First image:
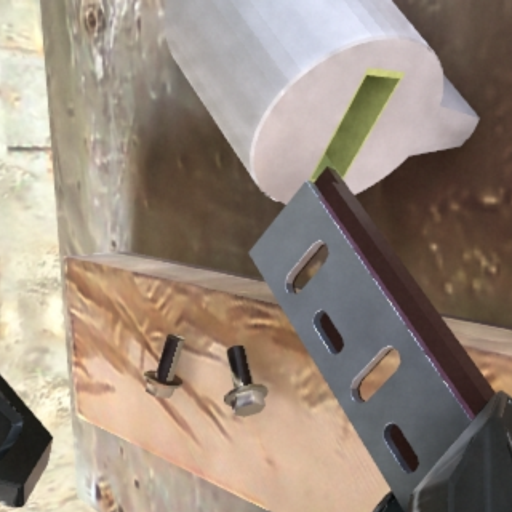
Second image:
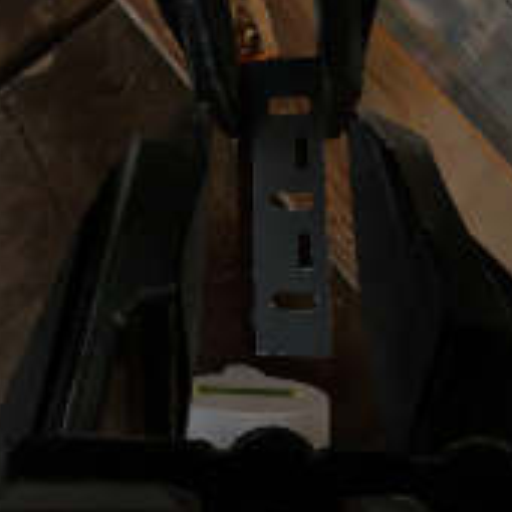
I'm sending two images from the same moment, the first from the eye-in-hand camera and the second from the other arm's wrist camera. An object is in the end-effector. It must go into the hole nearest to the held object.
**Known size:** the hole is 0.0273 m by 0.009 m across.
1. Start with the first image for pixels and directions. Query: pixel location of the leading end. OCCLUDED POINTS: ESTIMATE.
(291, 211)
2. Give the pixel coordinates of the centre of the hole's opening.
(353, 130)
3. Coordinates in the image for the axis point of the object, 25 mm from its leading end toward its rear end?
(354, 308)
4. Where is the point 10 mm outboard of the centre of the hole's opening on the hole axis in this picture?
(378, 164)
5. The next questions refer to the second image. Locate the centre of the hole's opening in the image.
(246, 391)
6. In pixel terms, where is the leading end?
(286, 353)
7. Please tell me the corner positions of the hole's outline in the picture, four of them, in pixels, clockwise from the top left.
(198, 385), (293, 389), (297, 397), (197, 393)
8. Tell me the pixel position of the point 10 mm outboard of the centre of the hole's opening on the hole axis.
(248, 353)
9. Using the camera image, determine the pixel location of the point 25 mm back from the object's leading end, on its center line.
(284, 252)
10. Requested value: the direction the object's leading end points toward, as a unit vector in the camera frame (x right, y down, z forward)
[0.01, 0.99, -0.16]
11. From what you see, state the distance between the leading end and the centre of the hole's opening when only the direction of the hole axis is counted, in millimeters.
14
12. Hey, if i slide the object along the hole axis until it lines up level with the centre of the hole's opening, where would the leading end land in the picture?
(284, 411)
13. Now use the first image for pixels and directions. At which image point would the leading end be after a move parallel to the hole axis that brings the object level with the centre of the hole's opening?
(257, 161)
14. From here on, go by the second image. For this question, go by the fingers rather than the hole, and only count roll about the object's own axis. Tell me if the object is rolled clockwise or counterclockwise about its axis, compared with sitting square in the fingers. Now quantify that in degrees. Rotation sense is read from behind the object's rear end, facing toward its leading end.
5° clockwise
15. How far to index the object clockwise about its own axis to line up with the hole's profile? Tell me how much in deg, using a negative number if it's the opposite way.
-16
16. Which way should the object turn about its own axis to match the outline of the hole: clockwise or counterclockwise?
counterclockwise
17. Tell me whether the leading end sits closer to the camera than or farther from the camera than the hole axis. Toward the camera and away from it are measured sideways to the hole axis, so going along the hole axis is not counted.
closer
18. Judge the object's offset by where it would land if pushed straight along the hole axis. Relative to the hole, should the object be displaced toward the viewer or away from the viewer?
Away from the viewer
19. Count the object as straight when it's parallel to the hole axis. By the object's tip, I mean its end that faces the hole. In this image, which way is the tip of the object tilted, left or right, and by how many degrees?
Right, 3 degrees
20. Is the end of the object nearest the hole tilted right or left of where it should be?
right
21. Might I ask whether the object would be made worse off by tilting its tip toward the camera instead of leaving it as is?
No
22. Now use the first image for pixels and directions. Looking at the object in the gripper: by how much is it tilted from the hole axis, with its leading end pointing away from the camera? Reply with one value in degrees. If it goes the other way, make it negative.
6
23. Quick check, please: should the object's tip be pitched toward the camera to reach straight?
Yes
